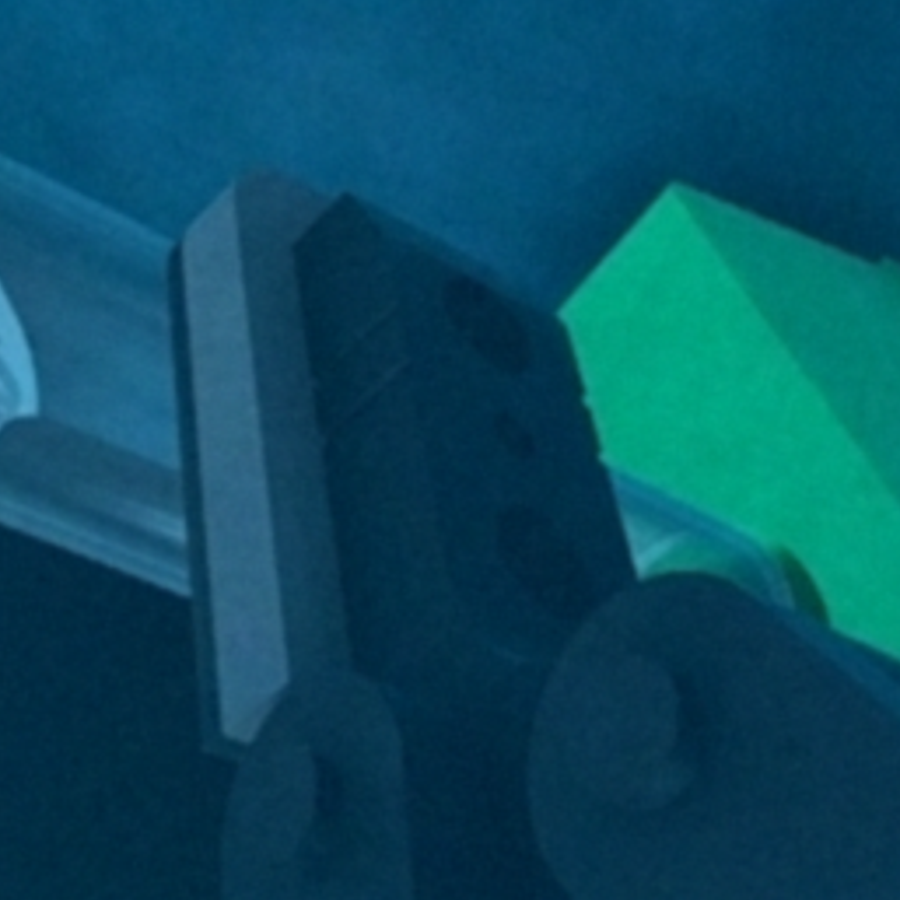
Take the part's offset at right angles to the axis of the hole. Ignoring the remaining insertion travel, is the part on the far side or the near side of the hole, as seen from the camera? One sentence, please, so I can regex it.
It is on the far side.

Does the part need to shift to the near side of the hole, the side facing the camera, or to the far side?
near

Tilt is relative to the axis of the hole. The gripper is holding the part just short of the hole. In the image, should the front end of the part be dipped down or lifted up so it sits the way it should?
up

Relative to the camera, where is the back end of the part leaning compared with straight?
Away from the camera

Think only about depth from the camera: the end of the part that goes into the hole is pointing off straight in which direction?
Toward the camera
